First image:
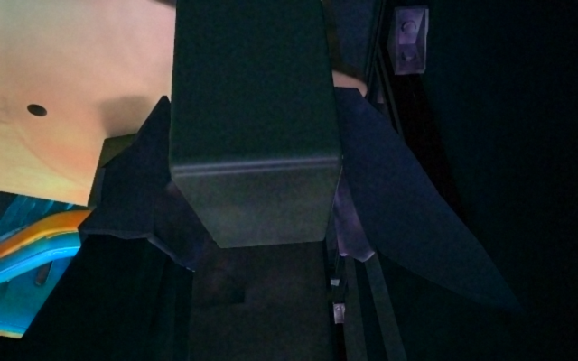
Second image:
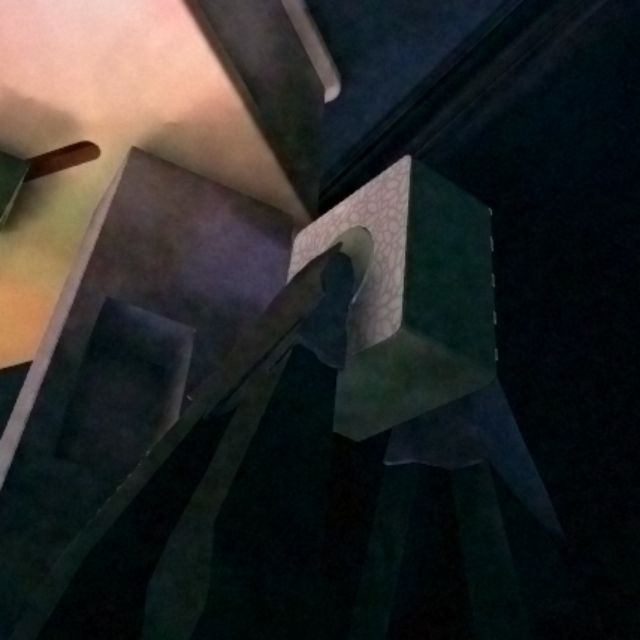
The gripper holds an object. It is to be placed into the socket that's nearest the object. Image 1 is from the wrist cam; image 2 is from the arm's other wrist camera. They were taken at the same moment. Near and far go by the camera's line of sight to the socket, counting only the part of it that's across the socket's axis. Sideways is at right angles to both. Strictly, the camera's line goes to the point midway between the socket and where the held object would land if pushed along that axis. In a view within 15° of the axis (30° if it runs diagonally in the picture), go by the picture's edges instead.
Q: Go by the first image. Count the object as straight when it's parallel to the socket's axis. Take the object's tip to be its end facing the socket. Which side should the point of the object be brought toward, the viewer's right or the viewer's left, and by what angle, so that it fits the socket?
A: The viewer's right, 3°
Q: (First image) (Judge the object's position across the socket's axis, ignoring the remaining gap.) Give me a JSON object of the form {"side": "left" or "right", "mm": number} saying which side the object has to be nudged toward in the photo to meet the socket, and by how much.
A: {"side": "left", "mm": 22.9}
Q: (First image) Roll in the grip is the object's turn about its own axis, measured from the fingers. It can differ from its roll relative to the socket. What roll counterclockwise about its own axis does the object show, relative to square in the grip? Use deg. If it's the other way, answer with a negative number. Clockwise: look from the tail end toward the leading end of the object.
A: 1
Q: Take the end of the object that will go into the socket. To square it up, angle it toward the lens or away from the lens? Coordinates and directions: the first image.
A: Toward the lens
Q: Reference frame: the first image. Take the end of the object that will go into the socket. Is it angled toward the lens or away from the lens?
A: Away from the lens
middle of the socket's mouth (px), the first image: [209, 243]
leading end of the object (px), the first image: [267, 164]
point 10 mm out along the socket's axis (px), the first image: [197, 228]
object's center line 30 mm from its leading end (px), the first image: [255, 77]
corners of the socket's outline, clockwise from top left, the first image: [179, 194], [246, 185], [245, 302], [165, 310]
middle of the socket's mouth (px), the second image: [131, 385]
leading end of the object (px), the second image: [323, 333]
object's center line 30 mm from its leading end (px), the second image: [424, 274]
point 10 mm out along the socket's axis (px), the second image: [150, 360]
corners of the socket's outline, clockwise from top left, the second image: [104, 295], [197, 329], [162, 489], [48, 456]
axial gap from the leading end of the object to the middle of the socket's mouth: 36.7 mm
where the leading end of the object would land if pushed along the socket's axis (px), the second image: [241, 423]
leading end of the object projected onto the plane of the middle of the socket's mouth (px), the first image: [293, 234]
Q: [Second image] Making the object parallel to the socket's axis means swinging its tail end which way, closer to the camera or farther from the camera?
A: farther
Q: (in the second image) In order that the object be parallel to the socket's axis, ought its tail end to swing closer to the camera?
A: no
